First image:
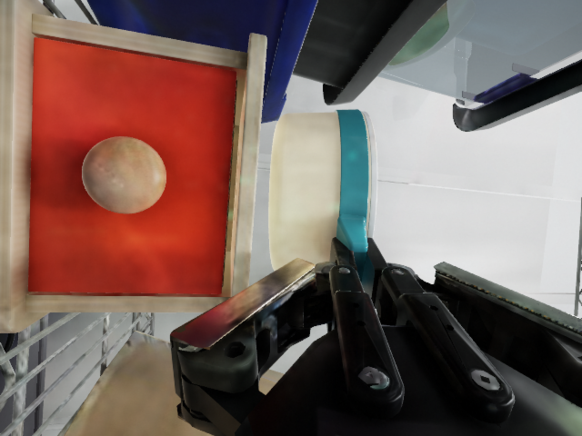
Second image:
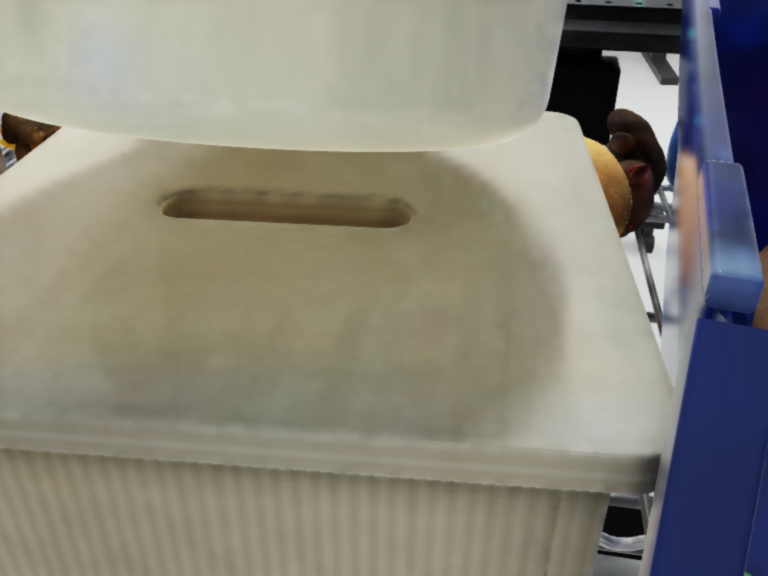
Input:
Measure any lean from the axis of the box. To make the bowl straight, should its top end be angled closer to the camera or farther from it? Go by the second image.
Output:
It should be angled closer to the camera.

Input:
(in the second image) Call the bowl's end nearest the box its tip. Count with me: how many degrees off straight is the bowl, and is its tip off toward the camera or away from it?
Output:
12.9 degrees, toward the camera.

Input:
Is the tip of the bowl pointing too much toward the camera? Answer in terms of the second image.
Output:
Yes

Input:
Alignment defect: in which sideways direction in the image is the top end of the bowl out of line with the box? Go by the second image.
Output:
Right

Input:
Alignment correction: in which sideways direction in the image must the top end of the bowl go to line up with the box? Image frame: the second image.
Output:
Left

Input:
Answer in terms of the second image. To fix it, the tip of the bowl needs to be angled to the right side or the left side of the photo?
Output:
It needs to be angled to the right side.

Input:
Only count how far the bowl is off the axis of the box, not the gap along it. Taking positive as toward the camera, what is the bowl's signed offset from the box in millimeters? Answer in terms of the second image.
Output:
-1 mm

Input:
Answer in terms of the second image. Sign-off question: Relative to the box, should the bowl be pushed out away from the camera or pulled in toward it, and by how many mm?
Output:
In toward the camera, 1 mm

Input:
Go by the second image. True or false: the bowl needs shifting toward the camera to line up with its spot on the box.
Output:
True

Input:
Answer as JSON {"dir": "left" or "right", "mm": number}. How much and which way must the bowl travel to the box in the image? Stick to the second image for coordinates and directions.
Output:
{"dir": "right", "mm": 3}
